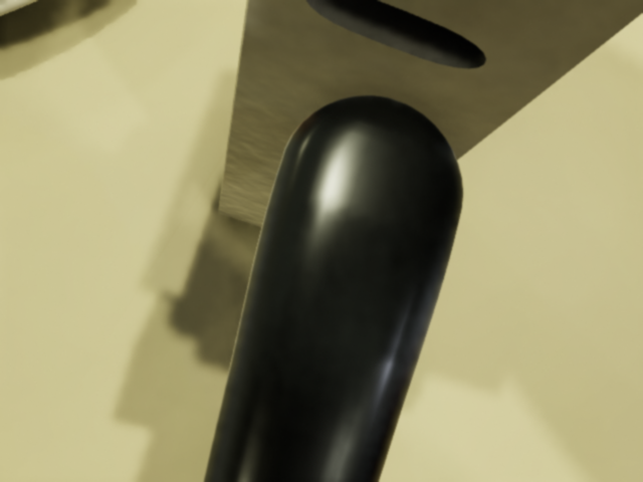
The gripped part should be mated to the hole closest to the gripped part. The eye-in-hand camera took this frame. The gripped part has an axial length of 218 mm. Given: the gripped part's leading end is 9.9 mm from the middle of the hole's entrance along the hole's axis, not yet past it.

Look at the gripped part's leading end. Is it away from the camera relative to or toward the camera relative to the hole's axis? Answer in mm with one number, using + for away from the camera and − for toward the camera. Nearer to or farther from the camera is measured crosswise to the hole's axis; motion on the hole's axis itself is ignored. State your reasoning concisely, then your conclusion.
Leading end at (395, 100), hole at (397, 29)
Gap along the axis ≈ 9.9 mm
Pushed straight in, it lands at (413, 30)
Its miss has a component of 3.2 px toward the camera
Scale that way ≈ 5.69 px/mm
Offset = 3.2 / 5.69 = 0.6 mm
So: -0.6

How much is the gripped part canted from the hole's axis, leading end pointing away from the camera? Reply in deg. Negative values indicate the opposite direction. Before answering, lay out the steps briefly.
If it were straight, the gripped part would be seen about 58° from end-on
It's seen about 63° from end-on
Its rear end leans 63 - 58 = 5° away from the camera, so its leading end points toward the camera
So: -5

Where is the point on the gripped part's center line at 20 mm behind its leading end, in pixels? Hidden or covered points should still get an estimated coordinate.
(353, 267)

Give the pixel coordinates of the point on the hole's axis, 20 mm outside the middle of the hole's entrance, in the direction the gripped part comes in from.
(357, 176)

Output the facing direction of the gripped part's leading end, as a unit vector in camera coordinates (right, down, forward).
[0.25, -0.95, 0.19]

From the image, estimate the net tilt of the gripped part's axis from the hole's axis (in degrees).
5
